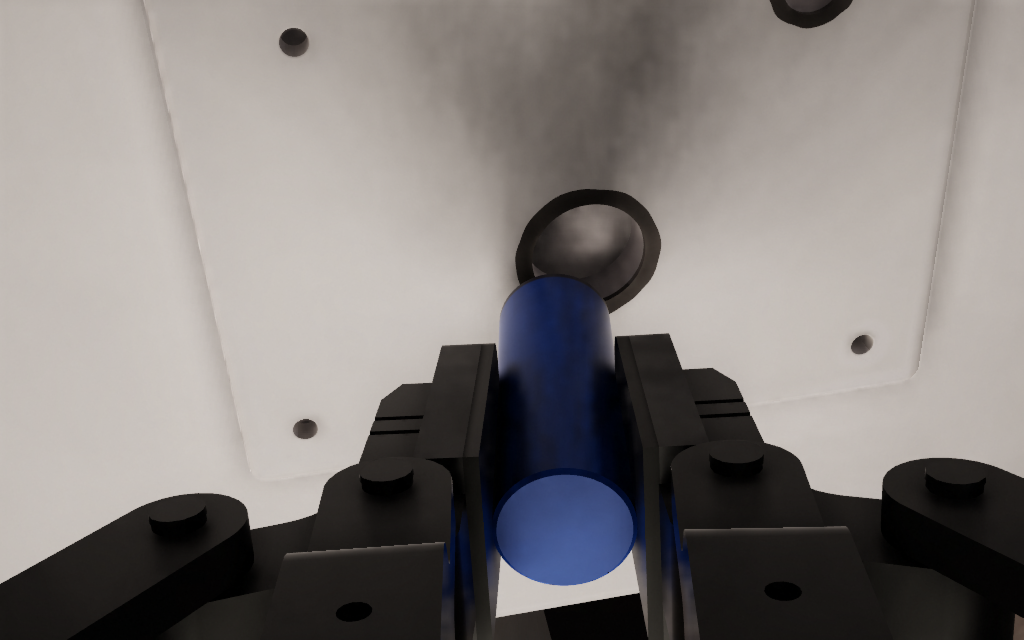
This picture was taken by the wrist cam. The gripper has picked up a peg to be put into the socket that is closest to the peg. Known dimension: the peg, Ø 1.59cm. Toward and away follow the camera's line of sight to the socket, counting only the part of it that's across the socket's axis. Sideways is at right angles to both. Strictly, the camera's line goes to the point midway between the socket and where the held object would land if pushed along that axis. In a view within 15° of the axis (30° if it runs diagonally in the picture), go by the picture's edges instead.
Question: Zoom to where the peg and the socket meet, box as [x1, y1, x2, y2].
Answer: [240, 20, 860, 640]
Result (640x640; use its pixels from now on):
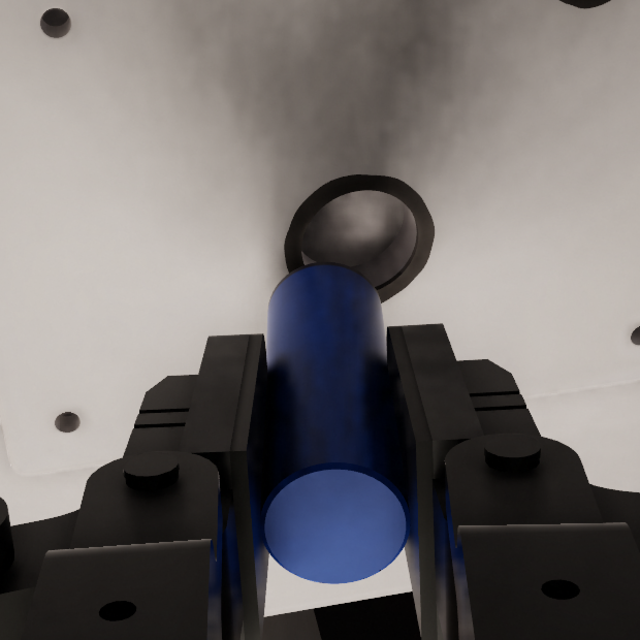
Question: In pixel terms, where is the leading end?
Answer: (324, 311)
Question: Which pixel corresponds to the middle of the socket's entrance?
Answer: (360, 243)
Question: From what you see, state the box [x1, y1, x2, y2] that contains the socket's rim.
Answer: [301, 190, 418, 294]
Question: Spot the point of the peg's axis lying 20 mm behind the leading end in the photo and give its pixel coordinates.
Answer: (328, 385)
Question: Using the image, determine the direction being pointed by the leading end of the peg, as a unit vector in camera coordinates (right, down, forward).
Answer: [0.01, -0.46, 0.89]
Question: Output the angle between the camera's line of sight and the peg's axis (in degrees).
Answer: 28
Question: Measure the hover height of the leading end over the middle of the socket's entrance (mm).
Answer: 7
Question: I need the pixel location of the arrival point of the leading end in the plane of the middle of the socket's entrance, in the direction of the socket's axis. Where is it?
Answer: (314, 284)
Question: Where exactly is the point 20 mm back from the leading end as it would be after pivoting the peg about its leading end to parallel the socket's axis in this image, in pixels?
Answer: (356, 395)
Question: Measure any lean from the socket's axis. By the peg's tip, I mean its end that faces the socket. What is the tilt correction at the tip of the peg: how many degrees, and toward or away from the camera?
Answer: 8° toward the camera
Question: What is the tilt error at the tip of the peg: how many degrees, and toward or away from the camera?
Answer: 8° away from the camera
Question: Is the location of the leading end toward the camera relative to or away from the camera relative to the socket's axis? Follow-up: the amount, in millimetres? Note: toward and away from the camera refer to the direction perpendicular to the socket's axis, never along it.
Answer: 3 mm away
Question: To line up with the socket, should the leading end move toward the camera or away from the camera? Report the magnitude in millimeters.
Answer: 3 mm toward
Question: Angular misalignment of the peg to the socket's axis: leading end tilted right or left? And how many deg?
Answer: 8° right
